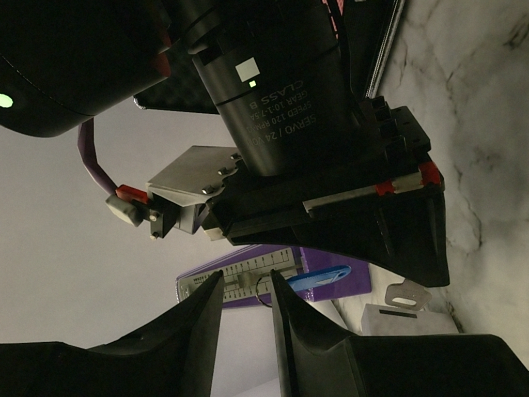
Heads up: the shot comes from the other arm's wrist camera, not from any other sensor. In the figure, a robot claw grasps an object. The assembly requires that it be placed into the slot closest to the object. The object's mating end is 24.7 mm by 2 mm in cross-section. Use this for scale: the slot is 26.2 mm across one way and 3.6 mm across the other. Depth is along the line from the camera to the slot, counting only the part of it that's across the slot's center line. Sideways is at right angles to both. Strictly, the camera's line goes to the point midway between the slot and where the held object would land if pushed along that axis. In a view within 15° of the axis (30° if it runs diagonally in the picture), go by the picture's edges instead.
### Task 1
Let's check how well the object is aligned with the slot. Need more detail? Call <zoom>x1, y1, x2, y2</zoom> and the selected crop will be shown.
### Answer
<zoom>320, 240, 440, 360</zoom>
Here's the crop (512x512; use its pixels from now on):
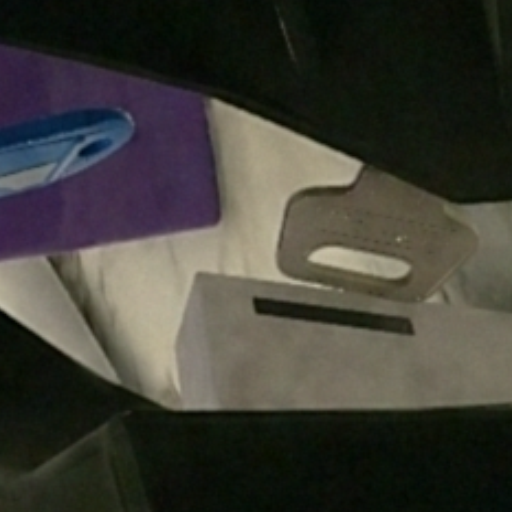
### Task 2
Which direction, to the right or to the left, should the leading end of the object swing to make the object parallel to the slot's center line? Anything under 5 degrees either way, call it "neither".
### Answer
neither
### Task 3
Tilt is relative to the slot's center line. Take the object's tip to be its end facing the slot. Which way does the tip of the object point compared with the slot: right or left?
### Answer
Left
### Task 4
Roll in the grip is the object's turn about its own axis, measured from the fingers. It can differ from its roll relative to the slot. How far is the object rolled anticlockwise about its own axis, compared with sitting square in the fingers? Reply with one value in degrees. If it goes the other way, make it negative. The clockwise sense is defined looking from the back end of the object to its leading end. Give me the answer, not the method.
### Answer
1
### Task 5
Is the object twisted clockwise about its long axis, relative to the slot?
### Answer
yes
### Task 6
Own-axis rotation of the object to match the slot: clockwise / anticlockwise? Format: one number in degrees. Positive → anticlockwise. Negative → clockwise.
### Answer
3
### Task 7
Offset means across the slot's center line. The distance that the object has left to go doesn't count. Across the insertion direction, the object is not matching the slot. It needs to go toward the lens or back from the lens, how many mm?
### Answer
Back from the lens, 14.1 mm.
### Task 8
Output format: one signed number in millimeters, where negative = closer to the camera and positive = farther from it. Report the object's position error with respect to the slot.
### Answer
-14.1
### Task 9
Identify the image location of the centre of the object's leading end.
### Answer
(345, 286)
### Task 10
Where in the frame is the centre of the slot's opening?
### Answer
(332, 315)
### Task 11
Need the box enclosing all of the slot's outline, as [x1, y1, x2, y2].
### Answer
[251, 295, 416, 336]
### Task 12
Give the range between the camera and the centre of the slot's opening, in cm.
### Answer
23.4 cm
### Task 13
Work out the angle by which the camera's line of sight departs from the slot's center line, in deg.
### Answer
39
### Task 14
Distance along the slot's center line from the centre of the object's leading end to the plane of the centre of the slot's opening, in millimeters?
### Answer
24.9 mm
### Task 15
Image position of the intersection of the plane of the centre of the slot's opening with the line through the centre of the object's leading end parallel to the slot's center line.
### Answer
(307, 378)
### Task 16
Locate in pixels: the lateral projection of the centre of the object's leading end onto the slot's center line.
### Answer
(370, 224)
